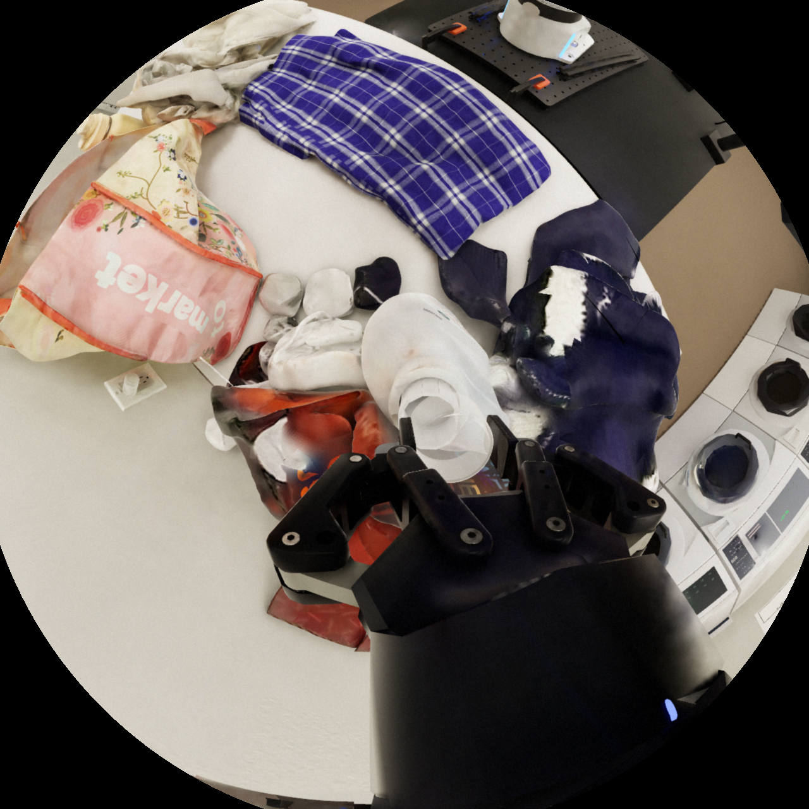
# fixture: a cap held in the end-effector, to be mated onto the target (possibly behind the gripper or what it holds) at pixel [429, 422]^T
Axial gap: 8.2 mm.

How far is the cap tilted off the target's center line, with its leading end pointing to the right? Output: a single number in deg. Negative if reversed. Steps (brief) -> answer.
Leading end at [446, 428]
20 mm back along its center line: [452, 444]
If it were straight, that would be at [447, 445]
The difference has a component of 4.5 px to the right
At about 1.86 px/mm, that's 4.5 / 1.86 = 2.4 mm
Its rear end leans asin(2.4 / 20) = 7° that way, so its leading end points to the left
Answer: -7
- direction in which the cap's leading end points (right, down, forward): [-0.04, -0.36, 0.93]
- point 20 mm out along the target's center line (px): [429, 438]
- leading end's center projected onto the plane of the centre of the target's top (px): [445, 422]
